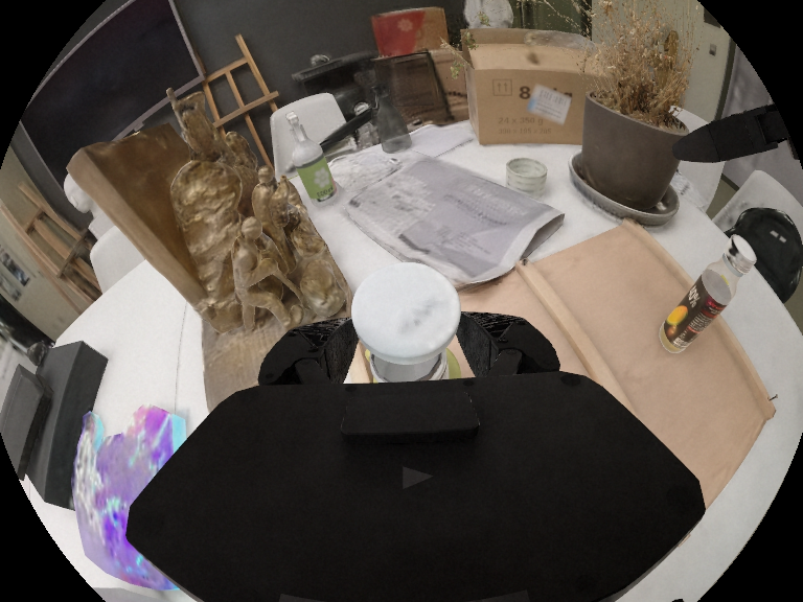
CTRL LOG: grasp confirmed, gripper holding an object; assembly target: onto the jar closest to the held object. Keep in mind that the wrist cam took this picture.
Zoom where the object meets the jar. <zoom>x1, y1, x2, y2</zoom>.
<zoom>330, 230, 540, 440</zoom>
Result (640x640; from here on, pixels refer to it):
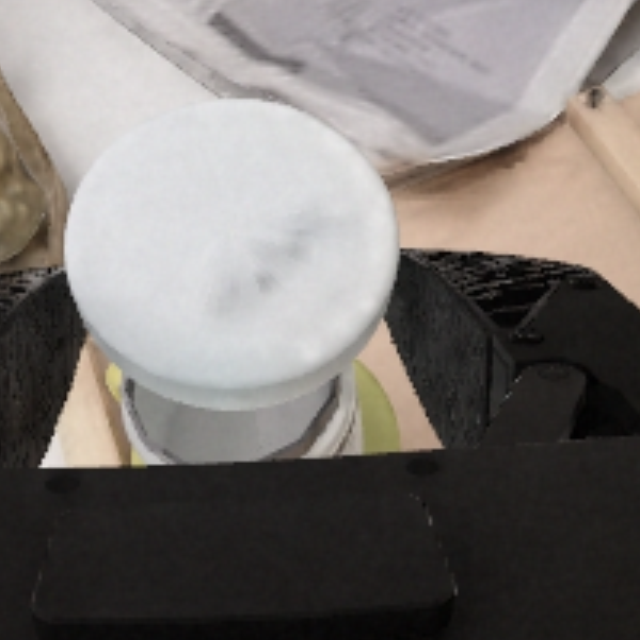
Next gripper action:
Swing the object's upper end 7 degrees left and 7 degrees to the far side, pivoting on its leading end. Move the object 9 mm left and 5 mm to the far side. Then guide it straight on.
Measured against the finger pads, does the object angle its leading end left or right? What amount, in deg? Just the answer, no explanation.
0 degrees
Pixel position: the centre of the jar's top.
(228, 367)
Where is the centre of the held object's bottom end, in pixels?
(232, 257)
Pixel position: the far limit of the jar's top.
(197, 279)
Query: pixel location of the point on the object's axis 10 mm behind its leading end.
(231, 230)
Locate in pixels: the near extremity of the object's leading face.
(285, 402)
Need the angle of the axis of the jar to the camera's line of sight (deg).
28 degrees
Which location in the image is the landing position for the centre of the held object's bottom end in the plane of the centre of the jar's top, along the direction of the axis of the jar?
(269, 372)
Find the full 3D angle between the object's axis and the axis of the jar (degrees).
10 degrees
